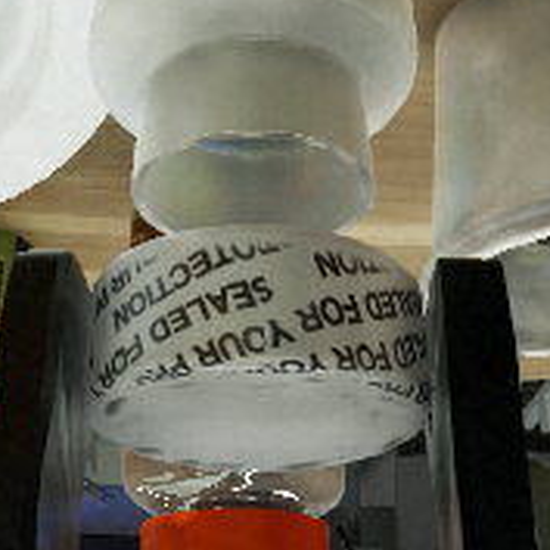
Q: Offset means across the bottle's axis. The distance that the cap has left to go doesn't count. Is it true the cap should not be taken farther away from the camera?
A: No
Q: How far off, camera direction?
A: 2.2 mm too close to the camera.
